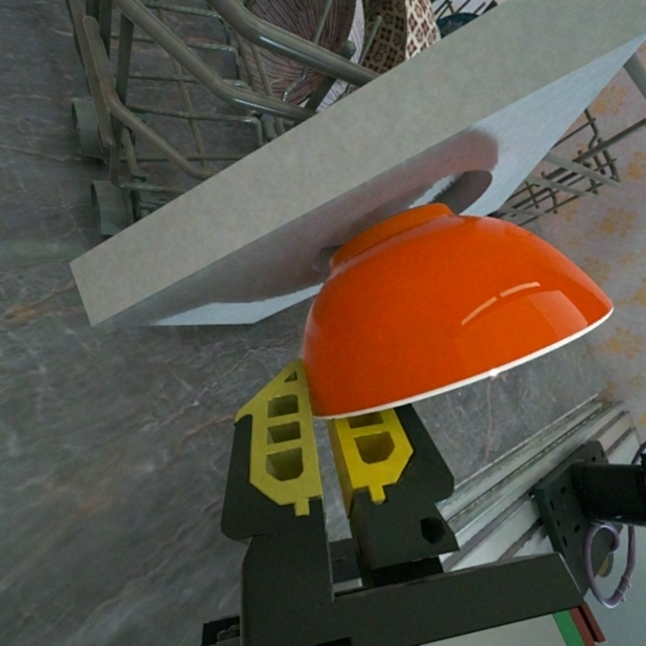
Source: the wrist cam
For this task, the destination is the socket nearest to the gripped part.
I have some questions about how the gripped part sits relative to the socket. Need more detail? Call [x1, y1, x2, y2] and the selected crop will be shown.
[250, 50, 640, 440]
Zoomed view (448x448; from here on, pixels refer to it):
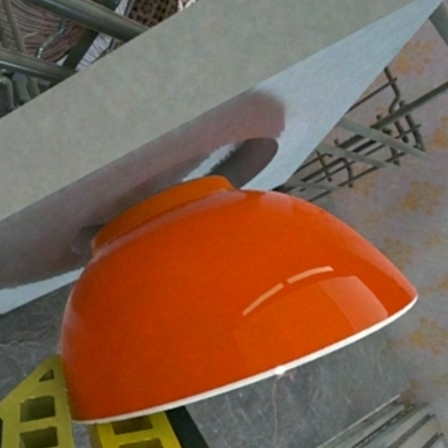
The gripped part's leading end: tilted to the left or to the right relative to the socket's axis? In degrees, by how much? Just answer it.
right, 1°
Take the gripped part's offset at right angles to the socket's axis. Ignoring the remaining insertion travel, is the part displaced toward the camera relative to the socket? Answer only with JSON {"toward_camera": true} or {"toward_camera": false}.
{"toward_camera": true}
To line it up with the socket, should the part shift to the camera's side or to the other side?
the other side
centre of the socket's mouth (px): (168, 207)
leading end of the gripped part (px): (155, 215)
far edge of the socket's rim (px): (175, 227)
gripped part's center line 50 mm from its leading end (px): (209, 338)
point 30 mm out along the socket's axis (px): (199, 275)
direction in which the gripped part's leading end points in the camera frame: [-0.37, -0.92, 0.09]
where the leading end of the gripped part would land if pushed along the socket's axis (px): (152, 208)
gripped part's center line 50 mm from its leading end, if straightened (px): (210, 337)
